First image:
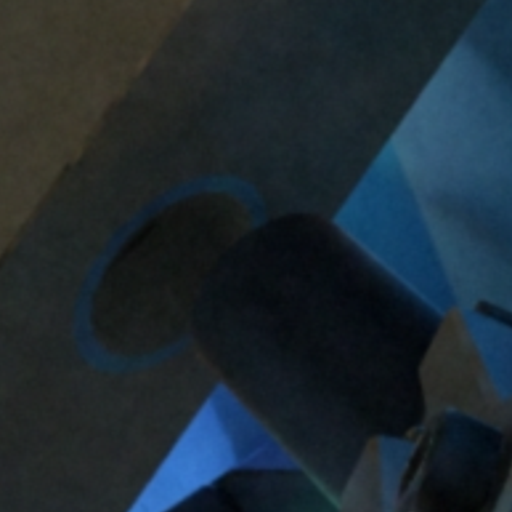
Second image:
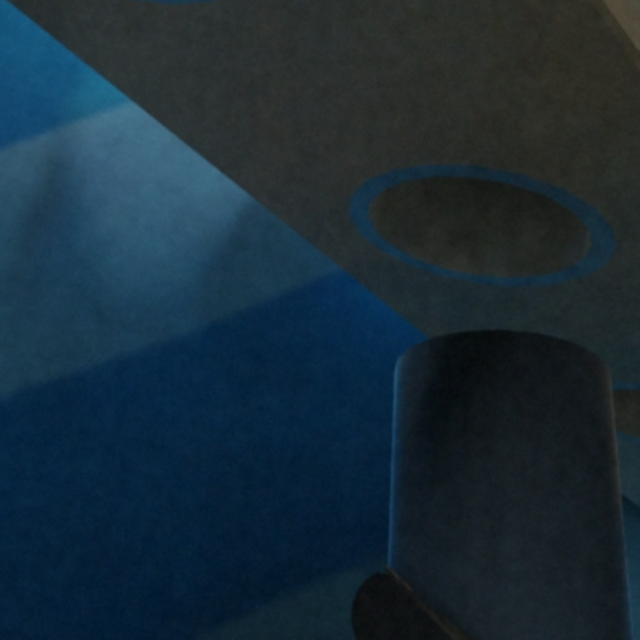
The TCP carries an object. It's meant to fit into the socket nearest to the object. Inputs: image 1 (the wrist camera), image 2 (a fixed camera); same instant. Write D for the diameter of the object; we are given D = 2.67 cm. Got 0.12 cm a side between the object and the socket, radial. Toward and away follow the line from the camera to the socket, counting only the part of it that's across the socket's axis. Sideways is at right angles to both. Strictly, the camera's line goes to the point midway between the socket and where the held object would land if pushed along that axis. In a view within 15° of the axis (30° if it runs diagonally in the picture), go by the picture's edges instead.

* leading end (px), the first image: (274, 295)
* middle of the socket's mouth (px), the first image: (175, 274)
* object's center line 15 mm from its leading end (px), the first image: (333, 352)
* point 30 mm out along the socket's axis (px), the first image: (306, 390)
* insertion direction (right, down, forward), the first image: [-0.75, -0.48, 0.47]
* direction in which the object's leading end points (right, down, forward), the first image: [-0.67, -0.41, 0.62]
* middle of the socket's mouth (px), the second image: (474, 230)
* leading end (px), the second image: (498, 374)
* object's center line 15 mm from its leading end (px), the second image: (501, 482)
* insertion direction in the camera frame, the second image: [0.31, -0.88, 0.37]
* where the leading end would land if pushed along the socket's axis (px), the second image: (519, 254)
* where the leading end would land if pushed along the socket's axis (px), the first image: (195, 228)
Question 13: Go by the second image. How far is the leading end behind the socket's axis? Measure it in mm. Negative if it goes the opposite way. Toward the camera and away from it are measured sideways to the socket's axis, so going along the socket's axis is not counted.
5
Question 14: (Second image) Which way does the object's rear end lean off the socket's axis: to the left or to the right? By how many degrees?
9° right
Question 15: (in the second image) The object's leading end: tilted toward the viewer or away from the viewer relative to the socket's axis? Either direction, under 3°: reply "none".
away
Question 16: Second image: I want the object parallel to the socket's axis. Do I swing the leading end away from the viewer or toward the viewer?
toward
